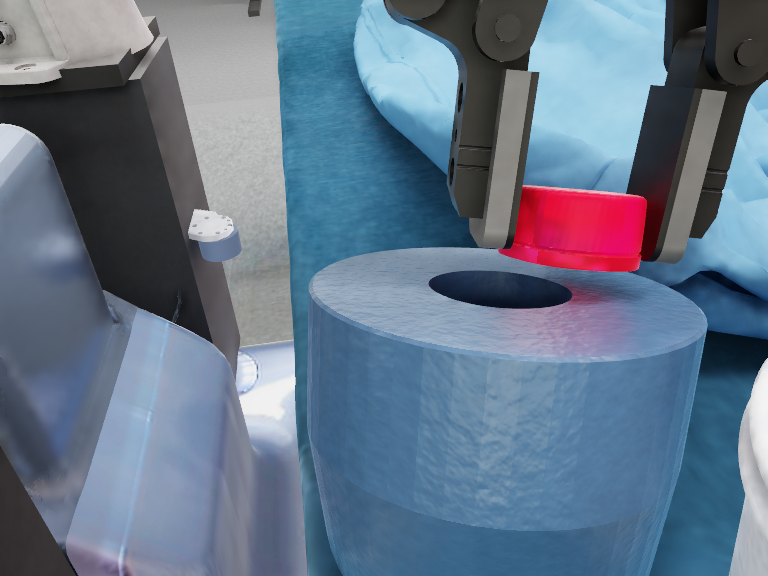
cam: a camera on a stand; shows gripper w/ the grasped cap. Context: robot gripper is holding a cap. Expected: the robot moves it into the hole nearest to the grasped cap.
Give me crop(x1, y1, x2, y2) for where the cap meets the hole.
crop(320, 90, 740, 510)
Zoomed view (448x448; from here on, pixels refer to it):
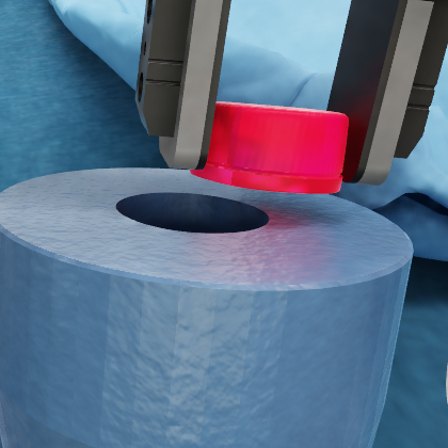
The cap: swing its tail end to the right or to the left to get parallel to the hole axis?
Left
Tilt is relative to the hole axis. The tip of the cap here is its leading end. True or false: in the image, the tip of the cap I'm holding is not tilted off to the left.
False
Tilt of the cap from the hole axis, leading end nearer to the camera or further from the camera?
Nearer
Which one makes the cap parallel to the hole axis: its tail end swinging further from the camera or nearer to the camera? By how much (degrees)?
5.5° nearer
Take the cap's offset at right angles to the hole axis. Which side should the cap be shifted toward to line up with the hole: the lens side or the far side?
the lens side
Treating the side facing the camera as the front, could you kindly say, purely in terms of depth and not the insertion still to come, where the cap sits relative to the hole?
Behind it
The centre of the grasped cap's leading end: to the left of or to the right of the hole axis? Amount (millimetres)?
14 mm right
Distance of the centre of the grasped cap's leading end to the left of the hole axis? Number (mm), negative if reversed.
-14
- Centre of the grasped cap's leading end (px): (263, 181)
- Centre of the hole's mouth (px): (191, 210)
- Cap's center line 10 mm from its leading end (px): (269, 135)
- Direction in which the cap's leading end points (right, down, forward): [-0.09, 0.98, 0.19]
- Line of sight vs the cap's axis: 83.4°
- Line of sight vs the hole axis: 75.0°
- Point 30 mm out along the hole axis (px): (204, 71)
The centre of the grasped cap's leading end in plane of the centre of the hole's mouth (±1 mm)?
No
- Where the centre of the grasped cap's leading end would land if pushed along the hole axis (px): (259, 212)
